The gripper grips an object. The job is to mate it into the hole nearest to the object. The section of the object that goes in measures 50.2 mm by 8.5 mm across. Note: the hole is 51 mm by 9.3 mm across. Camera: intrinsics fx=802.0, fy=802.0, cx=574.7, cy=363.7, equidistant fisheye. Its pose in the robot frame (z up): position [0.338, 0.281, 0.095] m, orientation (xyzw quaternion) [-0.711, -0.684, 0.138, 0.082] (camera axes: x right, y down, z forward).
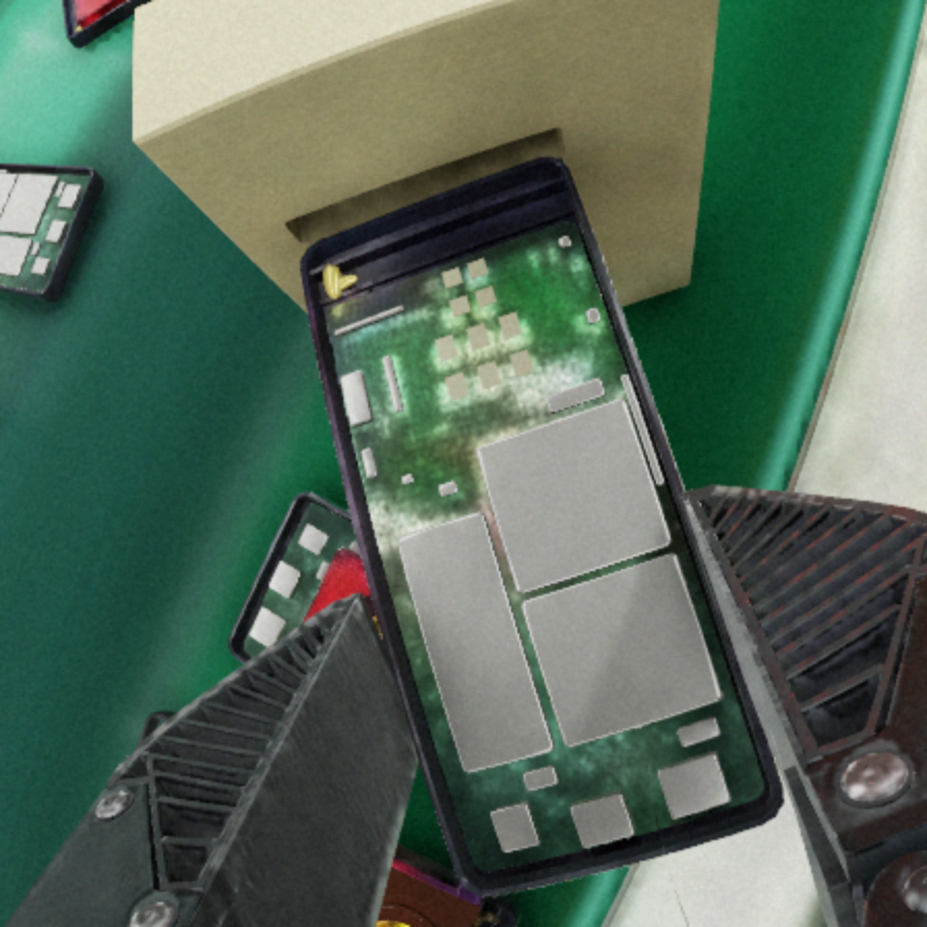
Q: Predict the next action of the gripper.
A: Twist the object 3 degrees clockwise, as seen from its rear end. Shift the object 2.3 mm toward the viewer. Then slide it straight in.
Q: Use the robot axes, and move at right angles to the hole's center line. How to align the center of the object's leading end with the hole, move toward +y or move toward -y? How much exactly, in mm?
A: +y, 0.2 mm
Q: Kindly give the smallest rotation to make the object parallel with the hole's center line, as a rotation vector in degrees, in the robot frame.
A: [0, 0, 0]
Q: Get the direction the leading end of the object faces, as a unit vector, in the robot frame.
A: [-0.96, -0.28, 0.01]
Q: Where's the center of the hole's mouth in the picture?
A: (425, 186)
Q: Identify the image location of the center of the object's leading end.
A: (431, 208)
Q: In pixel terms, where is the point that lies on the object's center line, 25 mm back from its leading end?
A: (466, 334)
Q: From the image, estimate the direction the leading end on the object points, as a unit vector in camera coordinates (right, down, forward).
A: [-0.30, -0.90, 0.31]
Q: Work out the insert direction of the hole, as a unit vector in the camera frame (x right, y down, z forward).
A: [-0.30, -0.90, 0.32]
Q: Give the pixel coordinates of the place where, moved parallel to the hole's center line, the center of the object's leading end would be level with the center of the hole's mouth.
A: (427, 193)
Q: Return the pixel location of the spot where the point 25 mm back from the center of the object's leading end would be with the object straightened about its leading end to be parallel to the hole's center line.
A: (466, 334)
